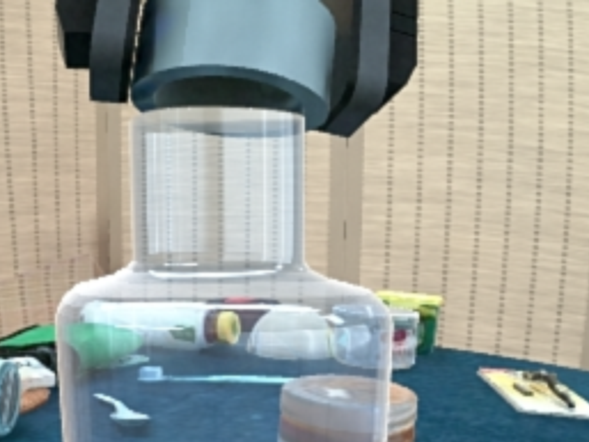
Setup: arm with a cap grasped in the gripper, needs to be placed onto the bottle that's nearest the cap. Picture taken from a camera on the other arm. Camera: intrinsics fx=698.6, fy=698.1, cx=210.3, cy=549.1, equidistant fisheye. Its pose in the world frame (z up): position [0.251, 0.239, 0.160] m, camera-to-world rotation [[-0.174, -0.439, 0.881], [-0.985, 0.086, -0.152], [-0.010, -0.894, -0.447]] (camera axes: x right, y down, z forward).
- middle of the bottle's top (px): (214, 120)
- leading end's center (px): (228, 105)
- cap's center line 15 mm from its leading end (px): (237, 32)
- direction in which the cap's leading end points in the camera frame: [-0.11, 0.96, 0.26]
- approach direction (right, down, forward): [0.01, 0.89, 0.45]
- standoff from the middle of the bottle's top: 0.5 cm
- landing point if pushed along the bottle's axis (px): (228, 132)
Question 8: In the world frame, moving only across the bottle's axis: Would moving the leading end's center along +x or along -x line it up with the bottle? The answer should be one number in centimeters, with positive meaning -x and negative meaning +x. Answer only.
1.4
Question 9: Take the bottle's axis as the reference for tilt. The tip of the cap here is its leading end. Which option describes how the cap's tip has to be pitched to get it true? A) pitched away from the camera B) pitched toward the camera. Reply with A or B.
A
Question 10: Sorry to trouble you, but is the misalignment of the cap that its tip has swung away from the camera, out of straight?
No
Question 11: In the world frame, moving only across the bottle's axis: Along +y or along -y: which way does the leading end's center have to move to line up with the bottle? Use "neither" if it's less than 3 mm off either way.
+y
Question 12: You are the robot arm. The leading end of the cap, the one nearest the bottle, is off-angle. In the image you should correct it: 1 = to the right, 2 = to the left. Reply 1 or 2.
1
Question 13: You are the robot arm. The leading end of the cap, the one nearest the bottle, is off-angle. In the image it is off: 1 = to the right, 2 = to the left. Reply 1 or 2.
2
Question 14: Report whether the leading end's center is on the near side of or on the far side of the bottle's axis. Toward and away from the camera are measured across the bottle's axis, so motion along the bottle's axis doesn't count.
far side
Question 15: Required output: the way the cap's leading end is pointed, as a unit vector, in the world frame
[-0.18, 0.15, -0.97]
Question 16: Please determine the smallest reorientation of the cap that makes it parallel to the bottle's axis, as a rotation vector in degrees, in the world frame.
[-9, -10, 0]
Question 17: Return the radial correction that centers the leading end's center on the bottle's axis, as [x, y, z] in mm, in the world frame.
[-13.9, 5.0, 0.0]
